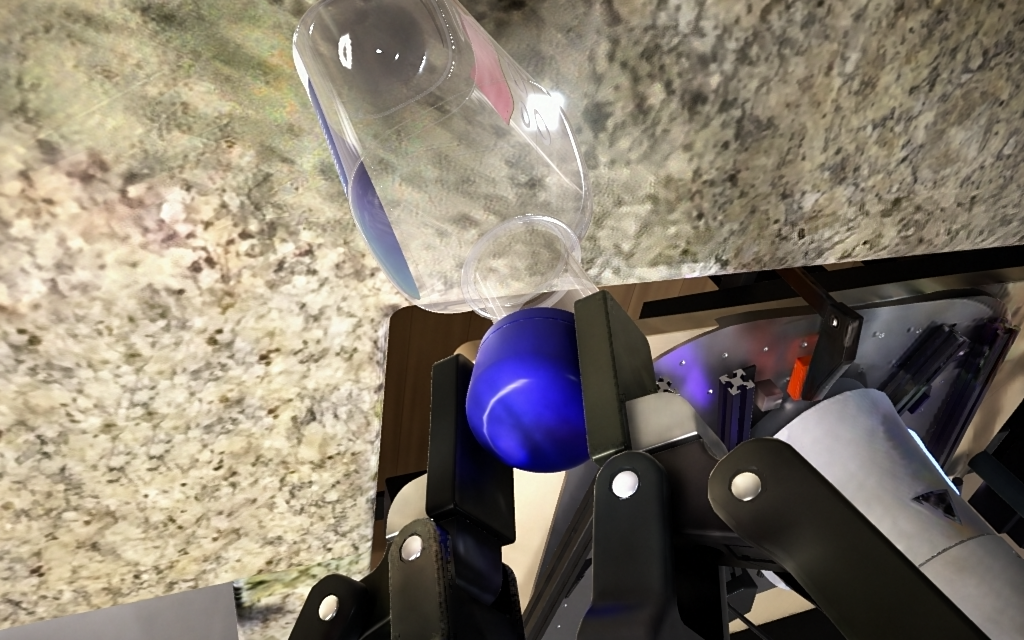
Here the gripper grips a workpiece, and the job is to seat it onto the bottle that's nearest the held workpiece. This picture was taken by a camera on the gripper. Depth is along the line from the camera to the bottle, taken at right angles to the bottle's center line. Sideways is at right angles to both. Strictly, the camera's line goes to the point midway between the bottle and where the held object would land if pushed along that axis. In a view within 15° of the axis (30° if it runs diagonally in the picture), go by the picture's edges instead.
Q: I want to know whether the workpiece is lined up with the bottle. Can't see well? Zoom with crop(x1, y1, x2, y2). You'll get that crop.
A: crop(350, 200, 690, 540)
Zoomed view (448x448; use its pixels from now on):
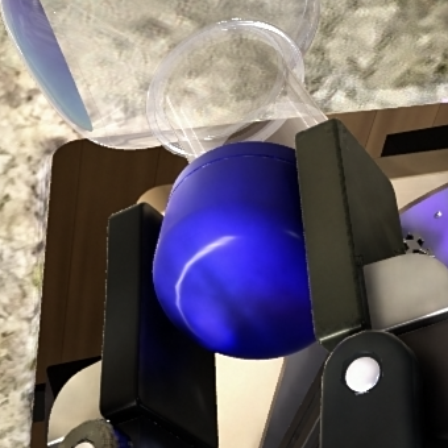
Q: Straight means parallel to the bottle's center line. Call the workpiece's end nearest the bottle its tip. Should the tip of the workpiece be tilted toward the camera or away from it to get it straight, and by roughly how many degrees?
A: Toward the camera, 19°
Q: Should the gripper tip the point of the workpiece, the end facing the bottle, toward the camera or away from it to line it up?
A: Toward the camera
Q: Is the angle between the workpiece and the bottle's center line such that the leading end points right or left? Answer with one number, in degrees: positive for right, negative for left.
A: 22
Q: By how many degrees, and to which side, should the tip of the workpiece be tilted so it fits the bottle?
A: 22° to the left
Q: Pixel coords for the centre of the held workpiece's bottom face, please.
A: [259, 218]
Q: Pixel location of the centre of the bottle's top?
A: [269, 160]
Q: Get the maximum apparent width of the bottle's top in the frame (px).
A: 143
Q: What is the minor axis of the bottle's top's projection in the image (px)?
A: 98
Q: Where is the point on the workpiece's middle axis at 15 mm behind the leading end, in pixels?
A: [249, 277]
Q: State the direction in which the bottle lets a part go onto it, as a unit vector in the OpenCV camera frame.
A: [-0.34, -0.62, 0.71]
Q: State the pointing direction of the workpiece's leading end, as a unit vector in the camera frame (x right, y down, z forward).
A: [0.14, -0.55, 0.82]
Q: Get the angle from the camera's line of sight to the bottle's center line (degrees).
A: 47
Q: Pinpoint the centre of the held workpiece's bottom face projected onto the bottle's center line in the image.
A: [298, 208]
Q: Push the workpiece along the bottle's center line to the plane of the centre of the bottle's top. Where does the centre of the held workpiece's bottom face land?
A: [232, 169]
